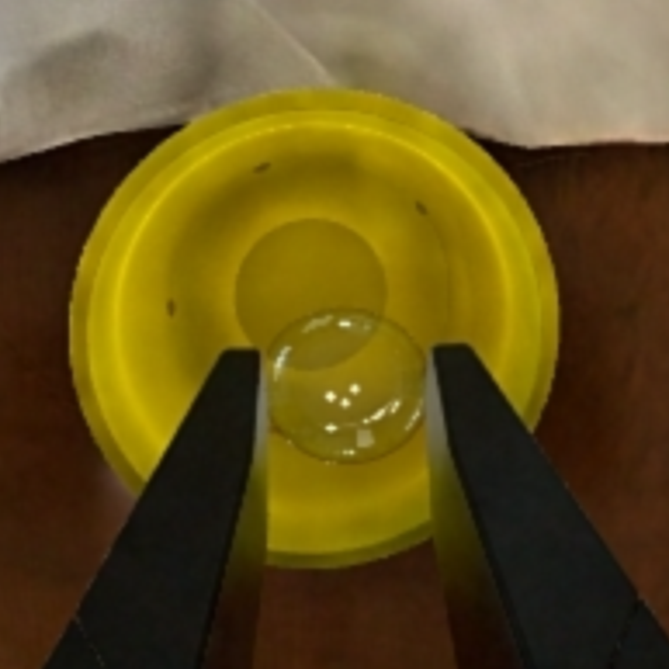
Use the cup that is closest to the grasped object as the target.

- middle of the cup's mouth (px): [316, 343]
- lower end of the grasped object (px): [344, 377]
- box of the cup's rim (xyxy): [88, 110, 542, 552]
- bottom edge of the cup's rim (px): [317, 555]
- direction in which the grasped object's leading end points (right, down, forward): [-0.07, -0.21, 0.98]
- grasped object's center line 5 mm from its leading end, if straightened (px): [347, 389]
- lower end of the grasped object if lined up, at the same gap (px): [317, 350]
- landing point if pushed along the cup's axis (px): [342, 369]
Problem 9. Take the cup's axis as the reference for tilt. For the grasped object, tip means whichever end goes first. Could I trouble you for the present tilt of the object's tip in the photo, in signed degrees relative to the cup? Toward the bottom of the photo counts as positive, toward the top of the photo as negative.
-10°
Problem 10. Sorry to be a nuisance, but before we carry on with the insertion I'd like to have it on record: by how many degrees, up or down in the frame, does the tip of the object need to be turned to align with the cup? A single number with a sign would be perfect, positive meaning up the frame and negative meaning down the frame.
-10°
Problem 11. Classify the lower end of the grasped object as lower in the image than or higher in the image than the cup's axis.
lower
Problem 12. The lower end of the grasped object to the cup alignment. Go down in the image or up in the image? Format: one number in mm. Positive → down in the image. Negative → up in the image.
-3.2
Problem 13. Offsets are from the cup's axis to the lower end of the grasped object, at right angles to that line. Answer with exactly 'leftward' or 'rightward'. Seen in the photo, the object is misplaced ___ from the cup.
rightward
